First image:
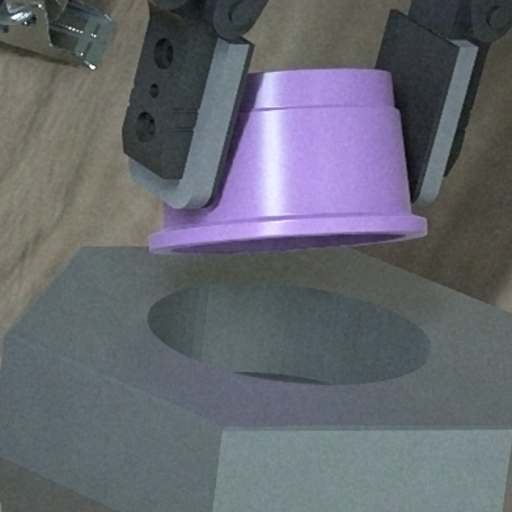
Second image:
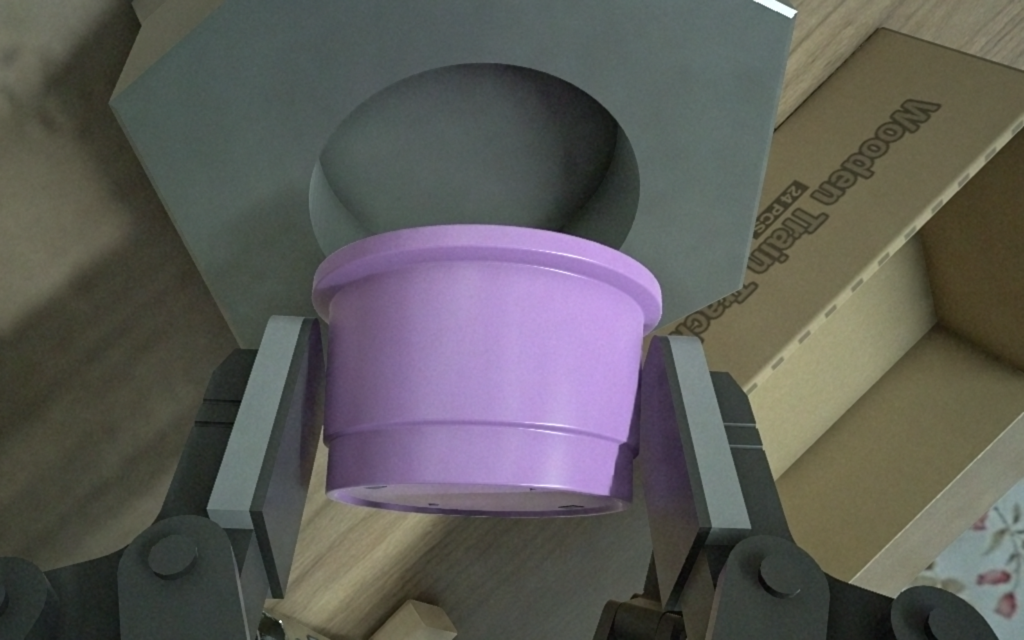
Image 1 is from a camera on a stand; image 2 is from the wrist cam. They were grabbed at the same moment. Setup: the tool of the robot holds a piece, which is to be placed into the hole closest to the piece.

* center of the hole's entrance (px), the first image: [289, 332]
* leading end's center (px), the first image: [288, 243]
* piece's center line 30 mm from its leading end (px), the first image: [279, 100]
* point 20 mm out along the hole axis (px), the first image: [301, 242]
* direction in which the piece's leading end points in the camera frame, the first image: [0.06, 1.00, -0.03]
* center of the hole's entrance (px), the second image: [477, 213]
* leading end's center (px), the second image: [488, 299]
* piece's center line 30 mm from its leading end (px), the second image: [480, 477]
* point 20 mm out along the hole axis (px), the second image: [487, 290]
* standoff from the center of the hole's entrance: 18.7 mm
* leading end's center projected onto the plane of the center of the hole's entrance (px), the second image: [479, 227]
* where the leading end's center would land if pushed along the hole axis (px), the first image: [278, 327]
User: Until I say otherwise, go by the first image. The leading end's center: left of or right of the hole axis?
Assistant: left
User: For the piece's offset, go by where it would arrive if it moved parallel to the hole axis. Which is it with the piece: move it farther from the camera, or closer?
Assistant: Move it closer to the camera, 2.3 mm.
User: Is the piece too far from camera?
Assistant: Yes
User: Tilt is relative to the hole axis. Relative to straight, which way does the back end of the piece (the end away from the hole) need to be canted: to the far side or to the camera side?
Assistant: Camera side
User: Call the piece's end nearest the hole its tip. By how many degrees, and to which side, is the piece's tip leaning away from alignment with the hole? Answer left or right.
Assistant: 11 degrees, right
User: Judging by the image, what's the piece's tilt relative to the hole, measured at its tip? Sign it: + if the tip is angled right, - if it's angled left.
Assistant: 11°
